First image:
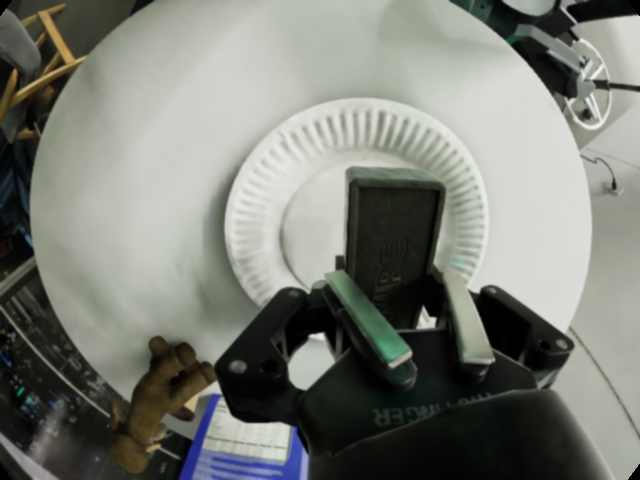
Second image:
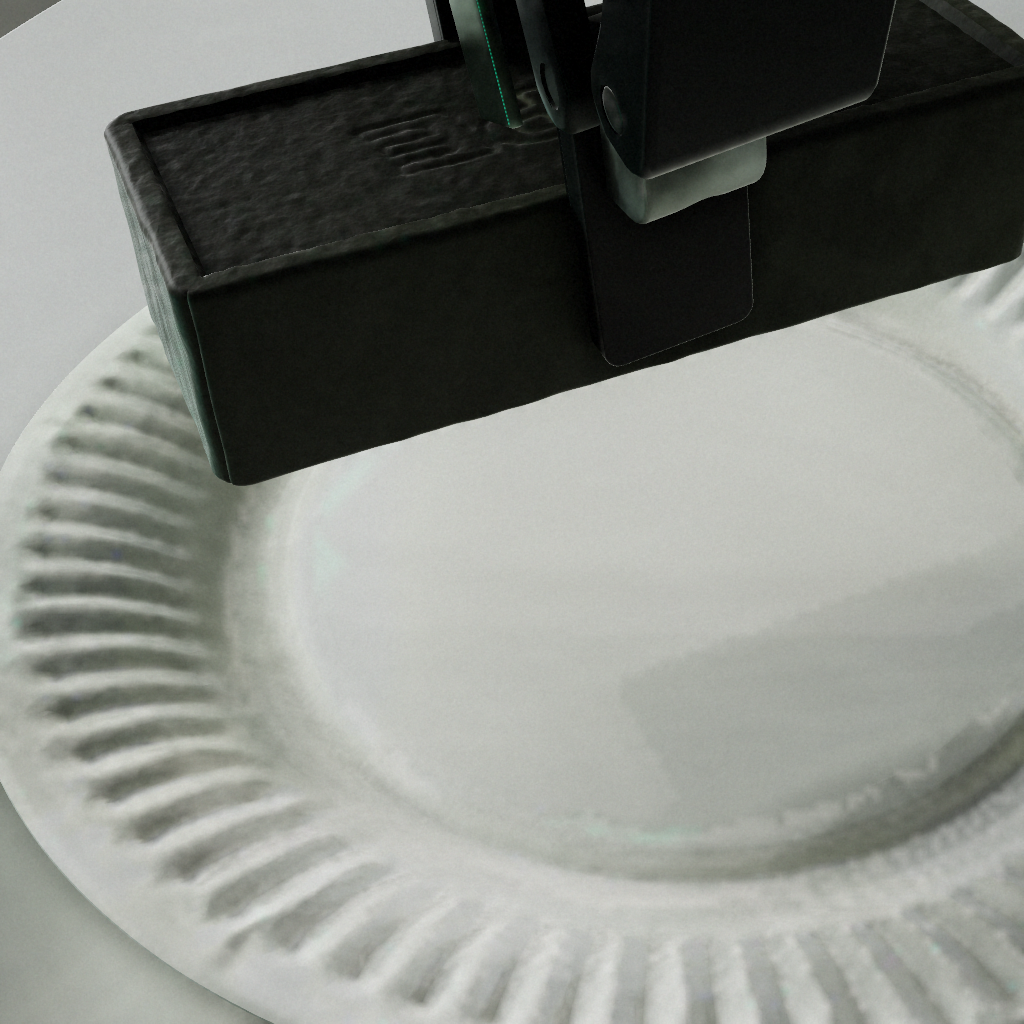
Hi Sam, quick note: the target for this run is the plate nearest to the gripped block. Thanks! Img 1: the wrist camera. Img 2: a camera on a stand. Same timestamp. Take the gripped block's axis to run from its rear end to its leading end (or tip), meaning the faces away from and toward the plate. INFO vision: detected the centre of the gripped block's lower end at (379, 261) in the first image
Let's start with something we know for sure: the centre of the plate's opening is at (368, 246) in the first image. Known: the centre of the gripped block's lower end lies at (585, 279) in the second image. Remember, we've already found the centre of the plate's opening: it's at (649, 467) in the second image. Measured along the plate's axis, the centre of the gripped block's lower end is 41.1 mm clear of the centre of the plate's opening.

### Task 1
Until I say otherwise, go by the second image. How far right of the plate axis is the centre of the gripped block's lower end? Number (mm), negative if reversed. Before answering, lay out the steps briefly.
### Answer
Leading end at (585, 279), plate at (649, 467)
Gap along the axis ≈ 41.1 mm
Pushed straight in, it lands at (588, 480)
Its miss has a component of 60.3 px left
Scale that way ≈ 5.89 px/mm
Offset = 60.3 / 5.89 = 10.2 mm
Answer: -10.2

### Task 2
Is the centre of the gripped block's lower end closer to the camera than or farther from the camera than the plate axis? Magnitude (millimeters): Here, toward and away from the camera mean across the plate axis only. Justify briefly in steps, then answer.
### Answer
The second image: leading end at (585, 279), plate at (649, 467)
The first image: leading end at (379, 261), plate at (368, 246)
Let g be the gap along the axis, d the offset away from the second image's camera, and s the offset to the right in the second image
s ≈ -10.2 mm
In the second image it looks 28.1 mm out along the axis: 0.75 g + 0.67 d + 0.02 s = 28.1
In the first image it looks 4.3 mm across the axis (right is positive): 0.74 d - 0.67 s = 4.3
Solving: g = 40.8 mm, d = -3.4 mm
Answer: closer, 3.4 mm
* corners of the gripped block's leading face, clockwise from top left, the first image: (344, 165), (428, 168), (400, 328), (339, 329)
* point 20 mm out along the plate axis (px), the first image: (372, 259)
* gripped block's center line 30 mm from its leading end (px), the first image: (387, 289)
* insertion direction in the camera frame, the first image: [0.04, -0.45, 0.89]
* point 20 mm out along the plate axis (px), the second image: (650, 374)
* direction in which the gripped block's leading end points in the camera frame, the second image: [0.05, 0.73, 0.69]
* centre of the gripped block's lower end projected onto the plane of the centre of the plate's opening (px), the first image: (371, 234)

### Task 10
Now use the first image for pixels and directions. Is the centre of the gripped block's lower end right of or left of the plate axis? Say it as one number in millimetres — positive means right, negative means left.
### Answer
4.5

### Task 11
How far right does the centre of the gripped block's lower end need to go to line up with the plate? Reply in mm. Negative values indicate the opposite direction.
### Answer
-4.5
